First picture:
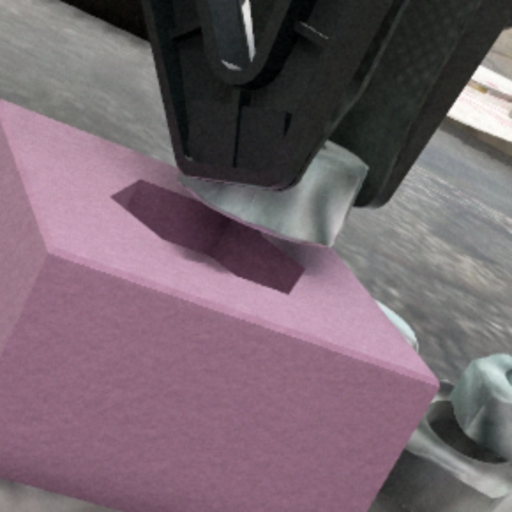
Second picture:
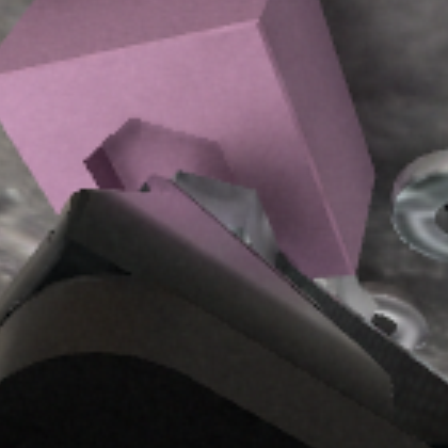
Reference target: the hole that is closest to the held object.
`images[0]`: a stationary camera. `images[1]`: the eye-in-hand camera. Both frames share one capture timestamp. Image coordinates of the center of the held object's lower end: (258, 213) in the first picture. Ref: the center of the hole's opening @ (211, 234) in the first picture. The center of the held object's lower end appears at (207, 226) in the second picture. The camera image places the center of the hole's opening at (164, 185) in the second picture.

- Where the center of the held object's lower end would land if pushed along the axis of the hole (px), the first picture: (247, 233)
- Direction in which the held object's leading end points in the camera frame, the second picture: [0.25, -0.64, 0.73]
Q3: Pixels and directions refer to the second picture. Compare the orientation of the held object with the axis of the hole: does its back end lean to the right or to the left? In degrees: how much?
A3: 1.4 degrees right
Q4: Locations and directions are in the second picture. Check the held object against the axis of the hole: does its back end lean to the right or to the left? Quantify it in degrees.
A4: 1.4 degrees right
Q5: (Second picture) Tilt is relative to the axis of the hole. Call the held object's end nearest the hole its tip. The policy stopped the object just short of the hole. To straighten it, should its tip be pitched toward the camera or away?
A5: Its tip should be pitched toward the camera.
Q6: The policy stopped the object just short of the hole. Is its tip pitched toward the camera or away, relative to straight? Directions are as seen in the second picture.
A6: Its tip is pitched away from the camera.
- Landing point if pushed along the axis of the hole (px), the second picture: (212, 213)
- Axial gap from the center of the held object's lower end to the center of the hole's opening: 0.27 cm
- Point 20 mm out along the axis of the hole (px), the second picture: (120, 284)
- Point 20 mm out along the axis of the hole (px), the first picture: (292, 72)
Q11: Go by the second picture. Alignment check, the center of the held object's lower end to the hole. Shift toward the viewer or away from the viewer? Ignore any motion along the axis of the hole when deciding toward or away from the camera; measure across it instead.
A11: Toward
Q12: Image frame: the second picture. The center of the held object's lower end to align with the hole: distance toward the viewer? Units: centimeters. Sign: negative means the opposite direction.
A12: 0.18
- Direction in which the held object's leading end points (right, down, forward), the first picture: [-0.37, 0.89, 0.27]
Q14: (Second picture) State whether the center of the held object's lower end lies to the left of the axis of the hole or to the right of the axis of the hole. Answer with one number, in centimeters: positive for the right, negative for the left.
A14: 0.82
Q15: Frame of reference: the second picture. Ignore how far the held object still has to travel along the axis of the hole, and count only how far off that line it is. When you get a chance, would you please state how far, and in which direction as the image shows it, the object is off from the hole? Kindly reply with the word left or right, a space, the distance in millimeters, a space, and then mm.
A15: right 8.2 mm
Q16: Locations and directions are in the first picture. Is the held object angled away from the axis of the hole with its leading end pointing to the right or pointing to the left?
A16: Right
